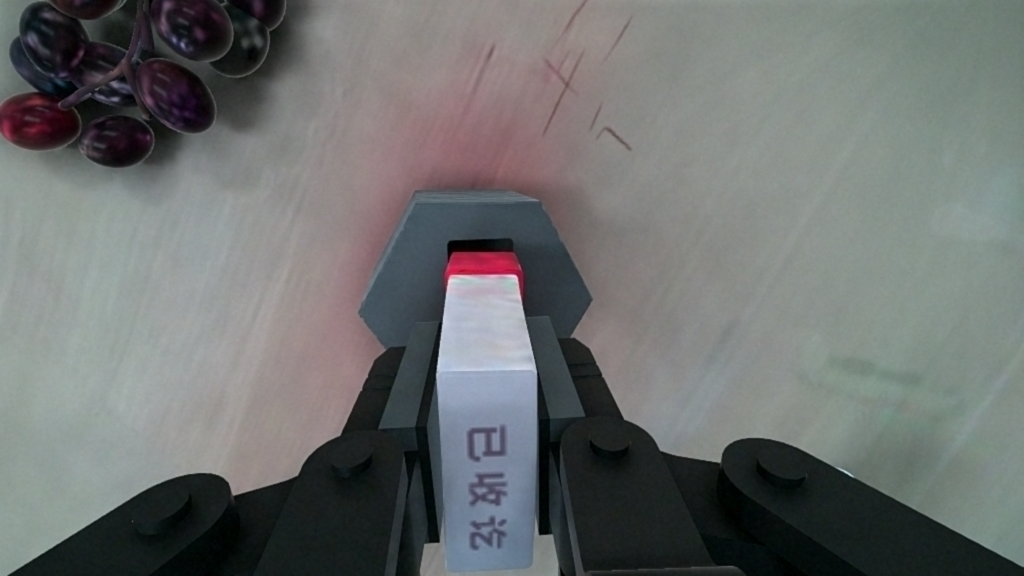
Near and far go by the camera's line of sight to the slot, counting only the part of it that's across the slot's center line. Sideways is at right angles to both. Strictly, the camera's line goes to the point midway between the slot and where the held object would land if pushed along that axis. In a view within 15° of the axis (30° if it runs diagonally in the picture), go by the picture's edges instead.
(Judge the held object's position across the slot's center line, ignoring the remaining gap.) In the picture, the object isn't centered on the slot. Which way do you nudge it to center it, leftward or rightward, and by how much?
Rightward, 0.8 mm
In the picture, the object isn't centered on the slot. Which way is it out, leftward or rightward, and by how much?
Leftward, 0.8 mm
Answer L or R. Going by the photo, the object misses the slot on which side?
L
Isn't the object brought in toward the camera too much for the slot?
No
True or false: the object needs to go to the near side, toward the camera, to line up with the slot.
True
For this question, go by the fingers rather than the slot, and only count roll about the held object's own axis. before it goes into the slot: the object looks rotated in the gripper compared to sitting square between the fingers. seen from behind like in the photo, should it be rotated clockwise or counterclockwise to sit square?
counterclockwise
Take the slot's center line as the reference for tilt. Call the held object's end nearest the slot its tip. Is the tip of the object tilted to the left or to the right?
The tip is tilted to the right.
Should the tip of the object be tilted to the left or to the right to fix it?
The tip should be tilted to the left.
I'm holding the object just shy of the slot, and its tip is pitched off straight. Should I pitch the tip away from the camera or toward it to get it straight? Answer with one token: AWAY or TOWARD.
TOWARD
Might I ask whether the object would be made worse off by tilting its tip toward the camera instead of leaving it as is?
No
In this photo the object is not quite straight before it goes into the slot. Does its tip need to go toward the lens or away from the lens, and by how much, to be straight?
Toward the lens, 3°
